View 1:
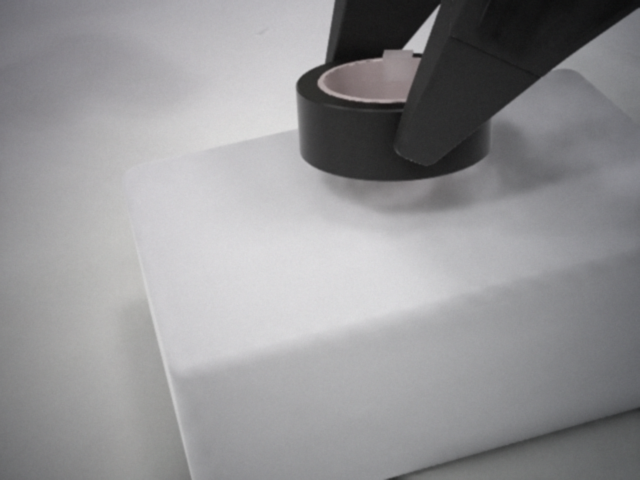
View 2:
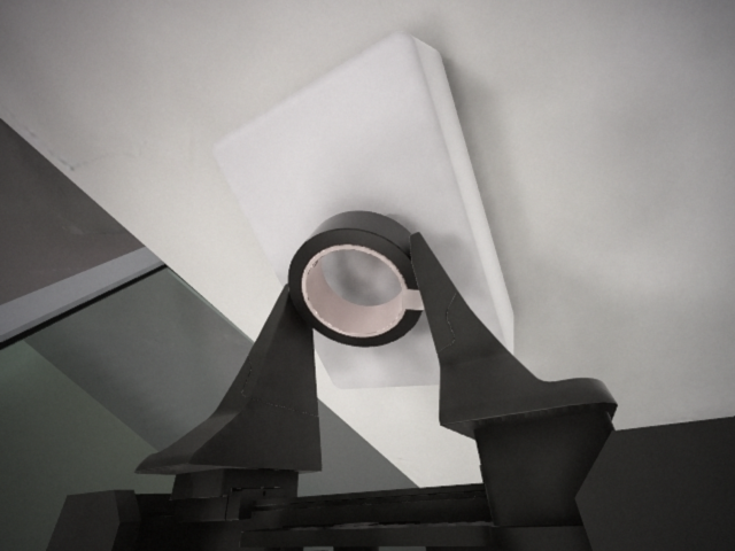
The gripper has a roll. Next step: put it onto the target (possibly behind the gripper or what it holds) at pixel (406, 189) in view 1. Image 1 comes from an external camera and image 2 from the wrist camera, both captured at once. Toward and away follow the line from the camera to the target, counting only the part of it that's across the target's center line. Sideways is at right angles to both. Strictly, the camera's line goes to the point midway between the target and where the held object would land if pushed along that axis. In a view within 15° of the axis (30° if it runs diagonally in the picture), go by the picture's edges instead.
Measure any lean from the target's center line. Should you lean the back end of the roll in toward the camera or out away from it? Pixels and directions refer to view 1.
toward
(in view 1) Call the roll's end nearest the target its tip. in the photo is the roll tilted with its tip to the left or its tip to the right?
left
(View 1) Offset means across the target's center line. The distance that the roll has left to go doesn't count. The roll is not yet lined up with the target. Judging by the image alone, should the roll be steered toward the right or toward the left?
Toward the right
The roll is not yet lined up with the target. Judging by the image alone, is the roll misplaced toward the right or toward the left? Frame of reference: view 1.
Toward the left
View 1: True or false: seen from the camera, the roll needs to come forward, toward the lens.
True
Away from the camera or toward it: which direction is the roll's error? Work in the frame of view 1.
Away from the camera.
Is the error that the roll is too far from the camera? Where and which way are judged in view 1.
Yes
